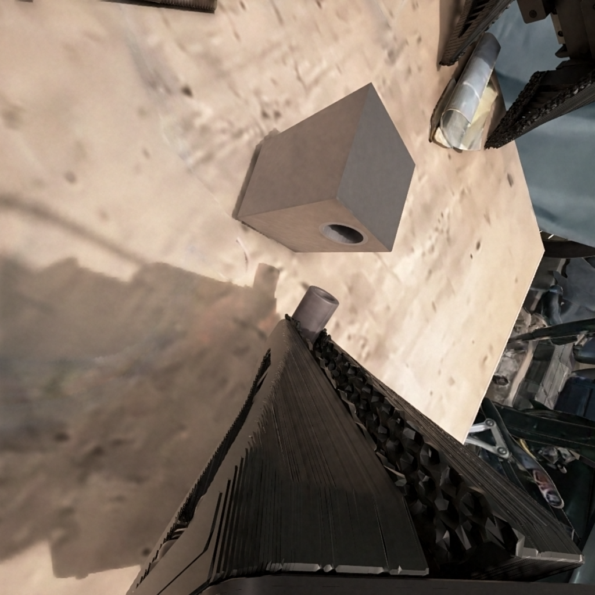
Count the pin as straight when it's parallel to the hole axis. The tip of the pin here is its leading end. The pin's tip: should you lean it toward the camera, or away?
away
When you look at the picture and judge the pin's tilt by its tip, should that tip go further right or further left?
The tip should go further left.
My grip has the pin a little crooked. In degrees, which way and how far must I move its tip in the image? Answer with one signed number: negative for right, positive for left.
15°
